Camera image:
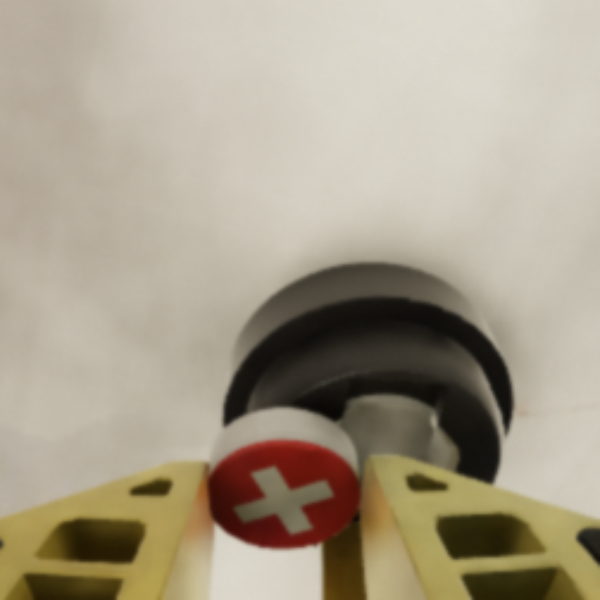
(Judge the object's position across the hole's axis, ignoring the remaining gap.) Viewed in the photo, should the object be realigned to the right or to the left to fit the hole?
Right
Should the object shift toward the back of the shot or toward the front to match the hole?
Toward the back
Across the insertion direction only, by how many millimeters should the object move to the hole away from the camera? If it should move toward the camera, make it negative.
+7.1 mm
